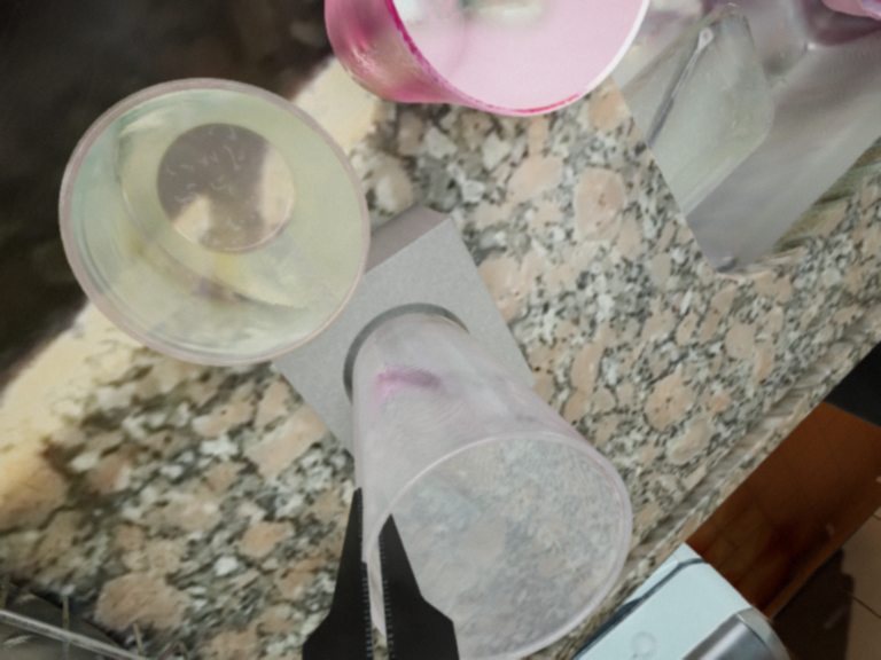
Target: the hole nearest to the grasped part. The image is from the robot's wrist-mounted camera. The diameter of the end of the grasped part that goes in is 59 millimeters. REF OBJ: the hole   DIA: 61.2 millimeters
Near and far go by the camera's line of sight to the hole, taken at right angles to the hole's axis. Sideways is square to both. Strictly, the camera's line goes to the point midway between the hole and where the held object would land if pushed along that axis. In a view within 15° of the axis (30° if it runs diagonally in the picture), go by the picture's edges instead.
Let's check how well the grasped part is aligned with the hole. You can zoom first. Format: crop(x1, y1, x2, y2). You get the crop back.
crop(260, 180, 710, 630)
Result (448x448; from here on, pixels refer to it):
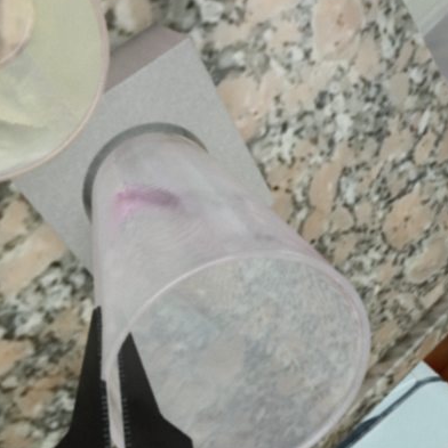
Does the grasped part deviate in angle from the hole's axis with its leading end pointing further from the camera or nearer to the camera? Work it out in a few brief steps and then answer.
If it were straight, the grasped part would be seen about 31° from end-on
It's seen about 25° from end-on
Its tail end leans 31 - 25 = 6° nearer to the camera, so its leading end points further from the camera
Final answer: Further
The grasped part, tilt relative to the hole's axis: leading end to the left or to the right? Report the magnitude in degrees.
Right, 5°
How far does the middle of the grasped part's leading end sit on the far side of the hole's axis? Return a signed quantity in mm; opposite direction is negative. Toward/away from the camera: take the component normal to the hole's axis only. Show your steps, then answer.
Leading end at (155,191), hole at (151,187)
Gap along the axis ≈ 5.3 mm
Pushed straight in, it lands at (151,186)
Its miss has a component of 1.0 px nearer to the camera
Scale that way ≈ 1.93 px/mm
Offset = 1.0 / 1.93 = 0.5 mm
Final answer: -0.5
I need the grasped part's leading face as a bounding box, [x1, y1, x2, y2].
[92, 131, 215, 246]
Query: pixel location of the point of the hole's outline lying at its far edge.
(185,231)
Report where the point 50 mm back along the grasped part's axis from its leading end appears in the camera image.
(181,246)
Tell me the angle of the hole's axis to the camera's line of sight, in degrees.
31°
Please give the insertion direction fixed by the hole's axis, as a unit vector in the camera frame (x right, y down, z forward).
[-0.36, -0.34, 0.87]
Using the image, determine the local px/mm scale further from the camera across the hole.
1.9
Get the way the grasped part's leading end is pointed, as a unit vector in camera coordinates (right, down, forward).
[-0.23, -0.31, 0.92]
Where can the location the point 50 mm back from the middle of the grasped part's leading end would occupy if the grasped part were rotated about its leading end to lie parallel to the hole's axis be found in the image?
(200,249)
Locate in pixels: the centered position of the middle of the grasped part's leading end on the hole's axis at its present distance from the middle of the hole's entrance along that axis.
(154,192)
